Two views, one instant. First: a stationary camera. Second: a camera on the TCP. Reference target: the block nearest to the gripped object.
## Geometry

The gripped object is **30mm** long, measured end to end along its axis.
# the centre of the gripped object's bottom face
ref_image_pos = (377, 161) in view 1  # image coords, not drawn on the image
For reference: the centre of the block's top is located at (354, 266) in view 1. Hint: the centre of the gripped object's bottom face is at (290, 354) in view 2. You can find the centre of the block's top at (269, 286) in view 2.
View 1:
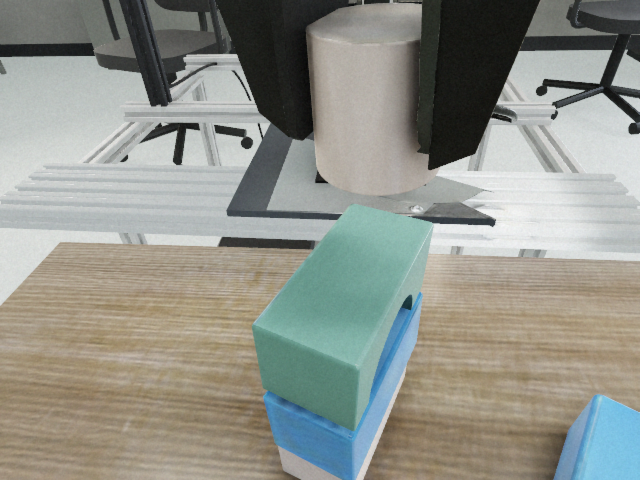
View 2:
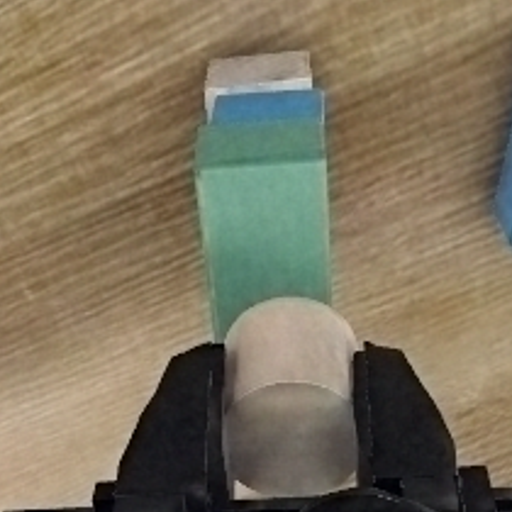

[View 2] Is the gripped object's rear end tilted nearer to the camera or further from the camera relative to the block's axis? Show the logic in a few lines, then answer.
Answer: Leading end at (290, 354)
30 mm back along its center line: (292, 443)
If it were straight, that would be at (292, 437)
The difference has a component of 6.2 px further from the camera
At about 4.3 px/mm, that's 6.2 / 4.3 = 1.4 mm
Its rear end leans asin(1.4 / 30) = 3° that way, so its leading end points nearer to the camera
Final answer: Further
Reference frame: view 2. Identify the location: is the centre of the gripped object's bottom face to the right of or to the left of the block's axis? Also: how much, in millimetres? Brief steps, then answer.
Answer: Leading end at (290, 354), block at (269, 286)
Gap along the axis ≈ 33.8 mm
Pushed straight on, it lands at (289, 280)
Its miss has a component of 19.8 px to the right
Scale that way ≈ 4.16 px/mm
Offset = 19.8 / 4.16 = 4.8 mm
Final answer: Right, 4.8 mm
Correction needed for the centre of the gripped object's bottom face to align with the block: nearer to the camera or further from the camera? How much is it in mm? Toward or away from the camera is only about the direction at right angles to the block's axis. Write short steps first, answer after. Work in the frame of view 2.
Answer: View 2: leading end at (290, 354), block at (269, 286)
View 1: leading end at (377, 161), block at (354, 266)
Let g be the gap along the axis, d the offset away from view 2's camera, and s the offset to the right in view 2
s ≈ 4.8 mm
In view 2 it looks 14.0 mm out along the axis: 0.46 g + 0.89 d - 0.02 s = 14.0
In view 1 it looks 24.6 mm out along the axis: 0.74 g - 0.6 d - 0.31 s = 24.6
Solving: g = 33.9 mm, d = -1.7 mm
Final answer: Further, 1.7 mm
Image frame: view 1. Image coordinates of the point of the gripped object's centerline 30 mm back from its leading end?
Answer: (381, 20)
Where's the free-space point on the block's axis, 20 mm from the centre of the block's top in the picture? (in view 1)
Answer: (355, 208)
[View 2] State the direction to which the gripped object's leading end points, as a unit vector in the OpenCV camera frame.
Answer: [-0.01, -0.61, 0.79]
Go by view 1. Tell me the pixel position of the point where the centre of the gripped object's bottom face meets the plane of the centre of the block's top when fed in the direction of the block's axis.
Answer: (371, 268)
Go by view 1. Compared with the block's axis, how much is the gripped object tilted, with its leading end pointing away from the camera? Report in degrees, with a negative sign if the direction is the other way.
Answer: 2
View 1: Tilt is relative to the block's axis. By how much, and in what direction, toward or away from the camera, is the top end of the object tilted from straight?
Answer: 2° toward the camera
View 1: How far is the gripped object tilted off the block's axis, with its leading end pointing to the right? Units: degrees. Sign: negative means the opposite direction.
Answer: 1
